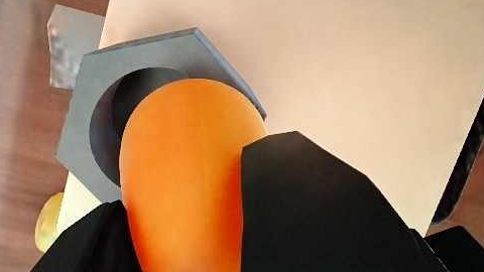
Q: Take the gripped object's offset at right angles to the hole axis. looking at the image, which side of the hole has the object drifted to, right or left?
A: right
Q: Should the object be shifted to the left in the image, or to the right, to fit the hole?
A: It should be shifted to the left.
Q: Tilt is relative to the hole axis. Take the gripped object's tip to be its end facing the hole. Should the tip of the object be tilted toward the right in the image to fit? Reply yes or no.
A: yes
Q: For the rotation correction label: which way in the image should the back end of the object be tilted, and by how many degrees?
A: Left, 7°
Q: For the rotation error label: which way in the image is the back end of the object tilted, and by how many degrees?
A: Right, 7°
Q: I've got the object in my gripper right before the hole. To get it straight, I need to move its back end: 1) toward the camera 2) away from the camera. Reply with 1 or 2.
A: 1
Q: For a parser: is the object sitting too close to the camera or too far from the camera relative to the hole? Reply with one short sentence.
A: It is too close to the camera.
